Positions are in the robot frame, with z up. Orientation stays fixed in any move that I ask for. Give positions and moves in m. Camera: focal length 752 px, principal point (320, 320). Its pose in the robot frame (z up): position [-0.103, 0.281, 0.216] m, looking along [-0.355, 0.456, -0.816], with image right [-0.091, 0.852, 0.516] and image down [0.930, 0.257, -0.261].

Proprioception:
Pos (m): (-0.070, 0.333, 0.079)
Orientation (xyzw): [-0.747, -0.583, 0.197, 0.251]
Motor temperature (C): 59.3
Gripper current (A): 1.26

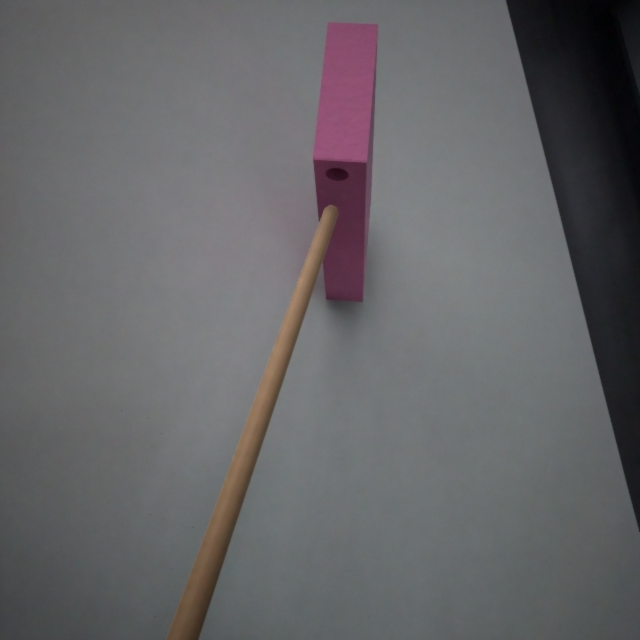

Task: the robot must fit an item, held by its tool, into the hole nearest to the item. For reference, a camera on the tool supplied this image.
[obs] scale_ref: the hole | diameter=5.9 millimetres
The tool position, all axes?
(-0.070, 0.333, 0.079)

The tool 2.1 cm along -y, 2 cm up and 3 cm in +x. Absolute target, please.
(-0.040, 0.312, 0.099)

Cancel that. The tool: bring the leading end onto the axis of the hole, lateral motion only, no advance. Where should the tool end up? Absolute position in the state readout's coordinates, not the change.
(-0.070, 0.331, 0.083)
